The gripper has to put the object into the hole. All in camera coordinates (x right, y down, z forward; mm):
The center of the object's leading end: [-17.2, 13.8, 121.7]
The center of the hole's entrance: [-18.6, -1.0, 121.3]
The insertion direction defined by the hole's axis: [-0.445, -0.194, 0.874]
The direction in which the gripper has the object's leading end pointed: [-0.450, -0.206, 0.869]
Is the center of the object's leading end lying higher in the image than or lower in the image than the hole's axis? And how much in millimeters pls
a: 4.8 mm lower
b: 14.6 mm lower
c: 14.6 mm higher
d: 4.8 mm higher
b
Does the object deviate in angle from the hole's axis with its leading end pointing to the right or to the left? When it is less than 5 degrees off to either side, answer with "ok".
ok
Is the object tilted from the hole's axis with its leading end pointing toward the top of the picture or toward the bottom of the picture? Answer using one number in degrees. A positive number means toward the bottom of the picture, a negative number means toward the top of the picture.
-0.7
